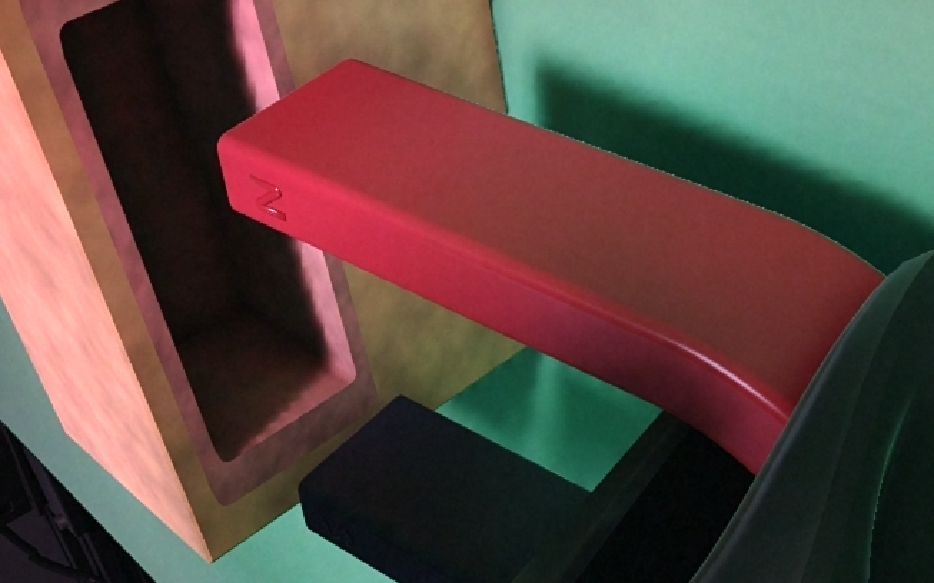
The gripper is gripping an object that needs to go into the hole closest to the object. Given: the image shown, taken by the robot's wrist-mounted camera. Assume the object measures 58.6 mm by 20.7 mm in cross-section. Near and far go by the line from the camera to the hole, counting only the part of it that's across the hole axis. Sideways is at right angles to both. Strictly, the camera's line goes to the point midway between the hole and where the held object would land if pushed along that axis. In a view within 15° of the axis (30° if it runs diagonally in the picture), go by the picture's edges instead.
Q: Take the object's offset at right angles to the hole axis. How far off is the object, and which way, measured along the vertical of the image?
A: 2.4 mm toward the bottom

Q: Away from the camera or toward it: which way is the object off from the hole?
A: away

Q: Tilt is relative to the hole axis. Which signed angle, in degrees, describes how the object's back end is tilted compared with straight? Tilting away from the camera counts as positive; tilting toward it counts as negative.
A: +12°

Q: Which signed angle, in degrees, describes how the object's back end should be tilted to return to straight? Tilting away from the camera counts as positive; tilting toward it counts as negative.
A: -12°
